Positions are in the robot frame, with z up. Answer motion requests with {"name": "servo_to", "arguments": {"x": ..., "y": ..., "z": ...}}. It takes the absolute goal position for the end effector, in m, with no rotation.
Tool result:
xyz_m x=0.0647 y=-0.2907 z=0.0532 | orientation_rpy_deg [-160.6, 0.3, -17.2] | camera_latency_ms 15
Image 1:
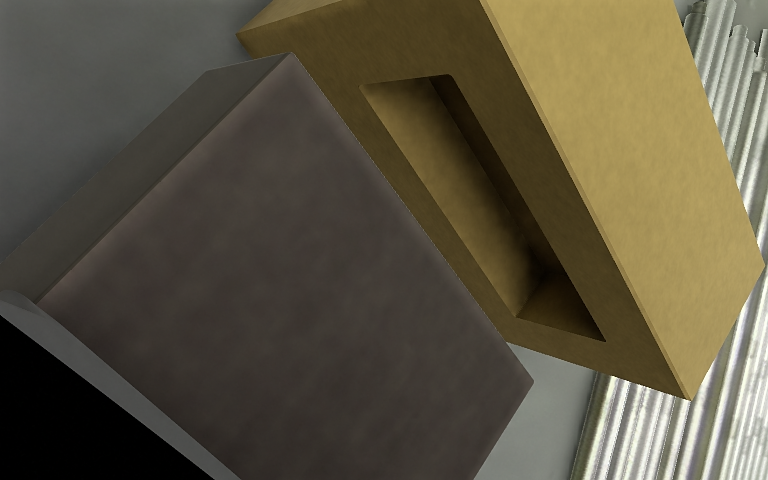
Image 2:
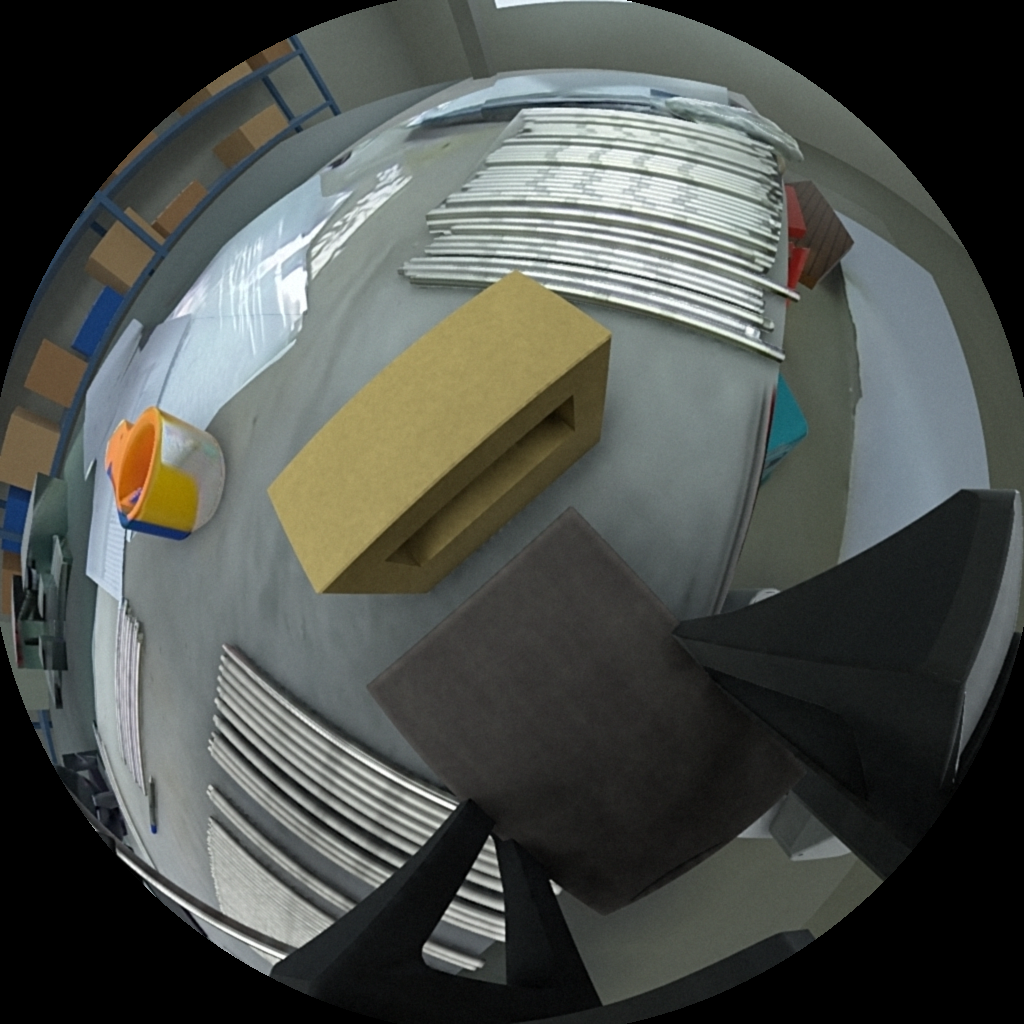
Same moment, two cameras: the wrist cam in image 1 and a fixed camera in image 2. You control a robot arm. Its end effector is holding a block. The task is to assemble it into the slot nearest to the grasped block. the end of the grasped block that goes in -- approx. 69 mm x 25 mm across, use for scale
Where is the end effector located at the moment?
x=0.0647 y=-0.2907 z=0.0532

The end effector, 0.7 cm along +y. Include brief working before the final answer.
Now at x=0.0647 y=-0.2907 z=0.0532
Move by x=0.0000 y=0.0070 z=0.0000
x: 0.0647 + 0.0000 = 0.0647
y: -0.2907 + 0.0070 = -0.2837
z: 0.0532 + 0.0000 = 0.0532
So: {"name": "servo_to", "arguments": {"x": 0.0647, "y": -0.2837, "z": 0.0532}}
